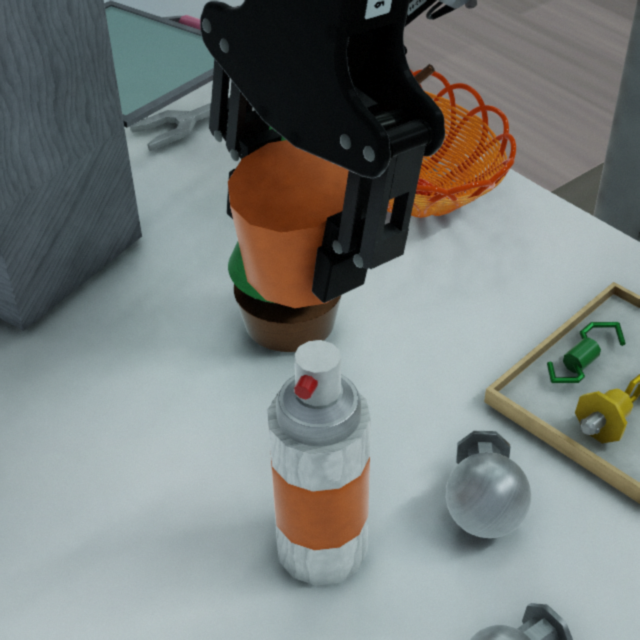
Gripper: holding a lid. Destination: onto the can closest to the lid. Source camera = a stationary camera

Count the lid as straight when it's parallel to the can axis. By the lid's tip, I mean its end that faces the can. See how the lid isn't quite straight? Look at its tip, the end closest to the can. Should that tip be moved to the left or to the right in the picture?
Left
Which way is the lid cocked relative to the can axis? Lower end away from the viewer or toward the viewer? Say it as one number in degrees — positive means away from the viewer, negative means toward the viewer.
9.8
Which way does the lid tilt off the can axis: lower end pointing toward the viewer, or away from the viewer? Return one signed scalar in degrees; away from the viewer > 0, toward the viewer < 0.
9.8
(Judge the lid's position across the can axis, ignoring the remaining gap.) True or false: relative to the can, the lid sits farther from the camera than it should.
False
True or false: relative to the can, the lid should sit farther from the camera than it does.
True
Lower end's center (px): (303, 260)
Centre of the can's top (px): (317, 355)
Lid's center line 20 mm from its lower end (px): (297, 223)
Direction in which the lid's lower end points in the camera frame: [0.09, 0.60, 0.80]
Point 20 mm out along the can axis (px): (316, 318)
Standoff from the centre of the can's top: 50.2 mm
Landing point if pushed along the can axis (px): (307, 359)
